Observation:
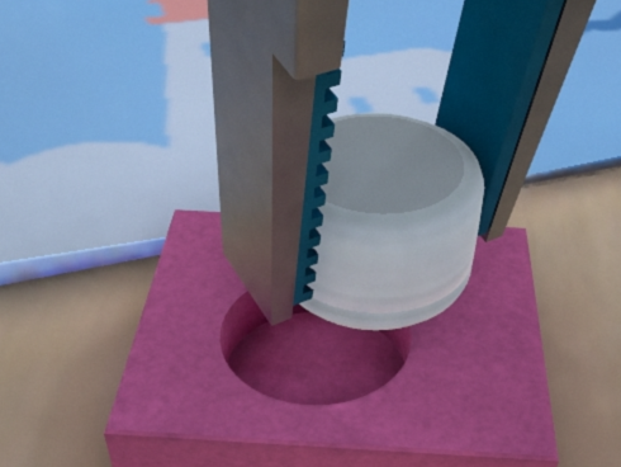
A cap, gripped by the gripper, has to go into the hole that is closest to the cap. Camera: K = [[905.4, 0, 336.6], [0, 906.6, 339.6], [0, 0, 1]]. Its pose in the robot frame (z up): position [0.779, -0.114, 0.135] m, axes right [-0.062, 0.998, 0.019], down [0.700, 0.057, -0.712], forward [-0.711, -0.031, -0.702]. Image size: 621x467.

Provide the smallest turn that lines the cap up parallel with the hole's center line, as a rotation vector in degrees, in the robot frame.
[0, -1, 0]

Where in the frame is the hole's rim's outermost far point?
(319, 271)

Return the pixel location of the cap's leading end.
(371, 270)

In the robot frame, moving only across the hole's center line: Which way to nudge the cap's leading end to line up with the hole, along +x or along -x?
-x

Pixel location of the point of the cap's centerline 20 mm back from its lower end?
(378, 171)

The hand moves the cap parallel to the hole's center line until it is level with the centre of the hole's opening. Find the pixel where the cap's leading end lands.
(367, 338)

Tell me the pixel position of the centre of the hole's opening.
(315, 333)

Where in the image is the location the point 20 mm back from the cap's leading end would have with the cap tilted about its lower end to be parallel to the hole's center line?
(377, 170)

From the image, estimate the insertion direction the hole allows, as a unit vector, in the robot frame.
[0.00, 0.00, -1.00]

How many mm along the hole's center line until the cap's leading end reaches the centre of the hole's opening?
16.3 mm

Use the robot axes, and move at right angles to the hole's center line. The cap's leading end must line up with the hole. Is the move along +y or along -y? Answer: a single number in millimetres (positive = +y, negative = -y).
-9.5

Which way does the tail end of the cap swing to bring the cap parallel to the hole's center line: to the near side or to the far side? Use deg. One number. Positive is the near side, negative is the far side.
-1

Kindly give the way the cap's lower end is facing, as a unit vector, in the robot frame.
[-0.01, 0.00, -1.00]

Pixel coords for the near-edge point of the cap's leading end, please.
(372, 336)

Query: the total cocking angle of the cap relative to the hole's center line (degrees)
1°
